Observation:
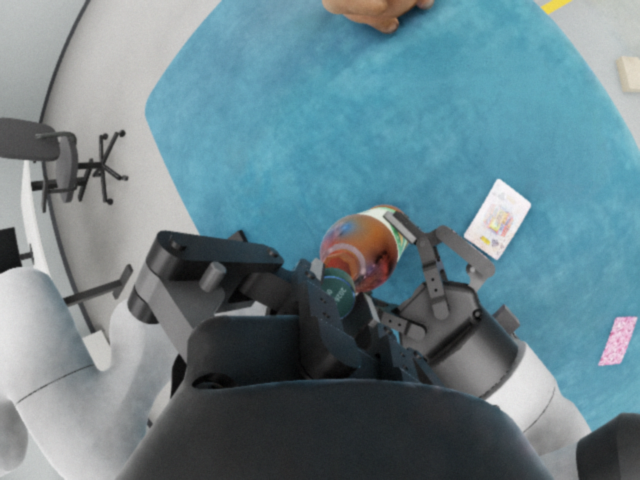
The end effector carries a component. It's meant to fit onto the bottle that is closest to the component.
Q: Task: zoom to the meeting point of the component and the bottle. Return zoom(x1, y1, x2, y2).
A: zoom(290, 230, 390, 330)
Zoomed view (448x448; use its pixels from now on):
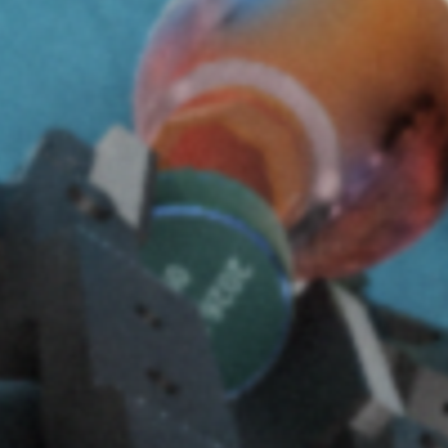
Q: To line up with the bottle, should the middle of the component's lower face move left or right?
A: Left
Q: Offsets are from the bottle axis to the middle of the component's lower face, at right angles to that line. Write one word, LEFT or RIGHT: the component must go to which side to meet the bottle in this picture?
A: LEFT
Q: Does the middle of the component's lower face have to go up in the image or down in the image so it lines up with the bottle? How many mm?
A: Up, 6.7 mm
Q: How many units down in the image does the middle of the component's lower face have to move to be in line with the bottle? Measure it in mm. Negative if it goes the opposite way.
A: -6.7
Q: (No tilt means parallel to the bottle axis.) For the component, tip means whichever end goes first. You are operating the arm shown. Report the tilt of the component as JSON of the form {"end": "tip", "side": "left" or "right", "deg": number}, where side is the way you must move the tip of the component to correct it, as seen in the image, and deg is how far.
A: {"end": "tip", "side": "right", "deg": 18}
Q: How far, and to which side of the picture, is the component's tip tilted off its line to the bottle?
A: 18° to the left
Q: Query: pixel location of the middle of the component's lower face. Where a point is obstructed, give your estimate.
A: [186, 267]
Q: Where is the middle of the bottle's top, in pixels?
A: [209, 187]
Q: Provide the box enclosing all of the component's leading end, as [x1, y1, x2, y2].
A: [82, 167, 291, 361]
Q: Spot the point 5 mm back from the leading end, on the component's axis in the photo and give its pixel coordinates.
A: [185, 280]
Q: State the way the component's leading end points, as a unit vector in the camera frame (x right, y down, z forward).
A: [0.08, -0.18, 0.98]
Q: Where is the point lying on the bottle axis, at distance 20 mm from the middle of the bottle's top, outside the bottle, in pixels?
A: [159, 230]
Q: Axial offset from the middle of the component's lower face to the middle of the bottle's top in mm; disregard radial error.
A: 14.9 mm
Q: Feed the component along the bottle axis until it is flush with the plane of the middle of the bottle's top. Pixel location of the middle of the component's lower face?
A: [221, 233]
